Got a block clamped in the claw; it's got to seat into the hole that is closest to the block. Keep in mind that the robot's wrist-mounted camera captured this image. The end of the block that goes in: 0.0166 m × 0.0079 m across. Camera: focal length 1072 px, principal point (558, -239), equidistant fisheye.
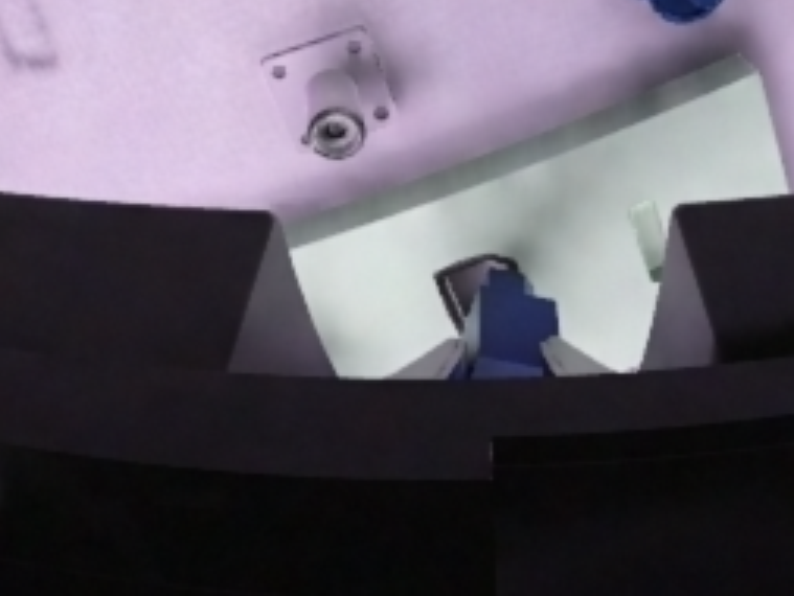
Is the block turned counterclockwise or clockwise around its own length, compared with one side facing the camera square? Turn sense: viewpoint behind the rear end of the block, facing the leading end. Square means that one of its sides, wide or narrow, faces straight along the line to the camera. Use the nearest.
Clockwise

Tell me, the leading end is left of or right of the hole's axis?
Right

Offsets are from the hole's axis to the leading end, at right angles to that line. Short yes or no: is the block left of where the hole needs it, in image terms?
No

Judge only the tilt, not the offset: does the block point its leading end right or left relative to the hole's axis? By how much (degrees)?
11.2 degrees right

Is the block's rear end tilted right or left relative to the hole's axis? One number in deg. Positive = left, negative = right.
+11.2

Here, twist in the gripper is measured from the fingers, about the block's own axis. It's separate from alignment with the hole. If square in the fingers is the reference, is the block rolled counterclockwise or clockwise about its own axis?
Clockwise

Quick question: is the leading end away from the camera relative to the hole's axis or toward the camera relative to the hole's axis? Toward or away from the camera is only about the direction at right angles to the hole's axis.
Toward

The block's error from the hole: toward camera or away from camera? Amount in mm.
Toward camera, 3.0 mm.

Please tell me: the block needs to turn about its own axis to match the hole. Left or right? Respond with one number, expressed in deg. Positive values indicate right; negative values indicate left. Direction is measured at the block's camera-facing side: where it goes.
-33.2

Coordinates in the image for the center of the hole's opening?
(491, 309)

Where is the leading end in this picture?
(499, 311)

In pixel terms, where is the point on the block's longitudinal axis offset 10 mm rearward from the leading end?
(500, 348)

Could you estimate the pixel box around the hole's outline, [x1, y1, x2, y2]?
[446, 260, 532, 359]

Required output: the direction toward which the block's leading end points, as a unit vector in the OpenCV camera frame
[-0.06, -0.13, 0.99]

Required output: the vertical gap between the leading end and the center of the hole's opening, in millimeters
5.1

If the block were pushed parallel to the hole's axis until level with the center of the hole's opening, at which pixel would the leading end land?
(493, 294)

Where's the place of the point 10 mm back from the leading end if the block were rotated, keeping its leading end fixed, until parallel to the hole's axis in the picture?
(512, 346)
